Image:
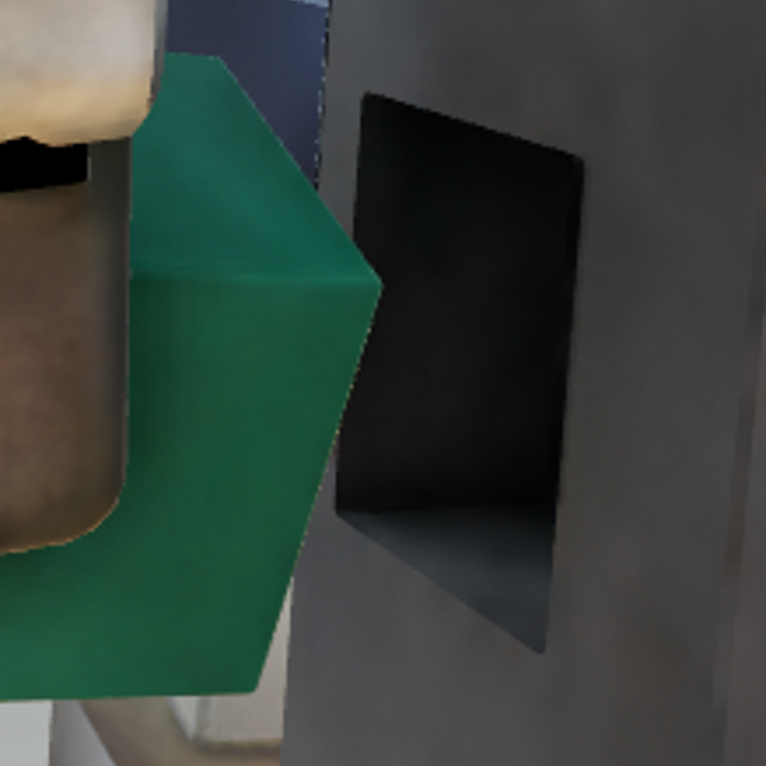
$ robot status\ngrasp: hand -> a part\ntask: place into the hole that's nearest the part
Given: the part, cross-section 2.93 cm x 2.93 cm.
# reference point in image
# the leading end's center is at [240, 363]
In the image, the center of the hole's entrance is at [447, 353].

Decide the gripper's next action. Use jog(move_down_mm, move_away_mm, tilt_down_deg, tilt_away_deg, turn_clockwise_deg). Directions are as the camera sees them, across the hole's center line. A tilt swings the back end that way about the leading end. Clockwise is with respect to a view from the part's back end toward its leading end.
jog(-0.1, 0.1, 4, 1, -19)

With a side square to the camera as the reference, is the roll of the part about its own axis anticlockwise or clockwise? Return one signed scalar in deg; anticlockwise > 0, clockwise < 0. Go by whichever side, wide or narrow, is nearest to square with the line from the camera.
-32
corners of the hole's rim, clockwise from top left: [362, 89], [585, 158], [544, 658], [333, 513]
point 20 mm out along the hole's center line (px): [161, 364]
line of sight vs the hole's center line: 62 deg
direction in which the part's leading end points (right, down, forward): [0.89, 0.07, 0.45]
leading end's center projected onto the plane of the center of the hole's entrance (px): [448, 355]
